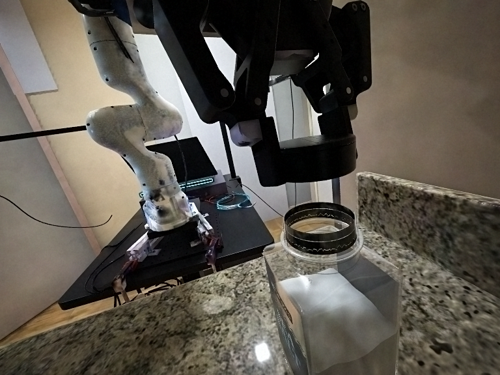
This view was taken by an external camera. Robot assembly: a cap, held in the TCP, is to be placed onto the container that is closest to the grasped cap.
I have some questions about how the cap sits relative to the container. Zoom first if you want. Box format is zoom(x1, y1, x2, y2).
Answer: zoom(220, 120, 390, 290)
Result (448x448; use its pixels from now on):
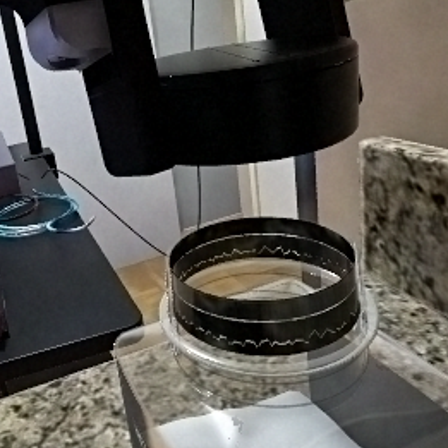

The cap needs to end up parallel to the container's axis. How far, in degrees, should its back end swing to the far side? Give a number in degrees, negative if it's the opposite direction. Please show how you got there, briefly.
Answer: Leading end at [235, 132]
10 mm back along its center line: [232, 92]
If it were straight, that would be at [231, 93]
The difference has a component of 0.1 px to the far side
At about 0.78 px/mm, that's 0.1 / 0.78 = 0.1 mm
Its back end leans asin(0.1 / 10) = 1° that way, so its leading end points to the near side
Answer: -1

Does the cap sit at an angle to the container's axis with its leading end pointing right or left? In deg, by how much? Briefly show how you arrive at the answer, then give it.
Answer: Leading end at [235, 132]
10 mm back along its center line: [232, 92]
If it were straight, that would be at [231, 93]
The difference has a component of 0.7 px right
At about 4.26 px/mm, that's 0.7 / 4.26 = 0.2 mm
Its back end leans asin(0.2 / 10) = 1° that way, so its leading end points left
Answer: Left, 1 degree
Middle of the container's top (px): [256, 252]
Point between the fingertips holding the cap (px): [239, 150]
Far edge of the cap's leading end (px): [234, 109]
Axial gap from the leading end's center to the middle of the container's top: 32.6 mm
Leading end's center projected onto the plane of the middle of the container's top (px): [246, 248]
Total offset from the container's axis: 3.6 mm
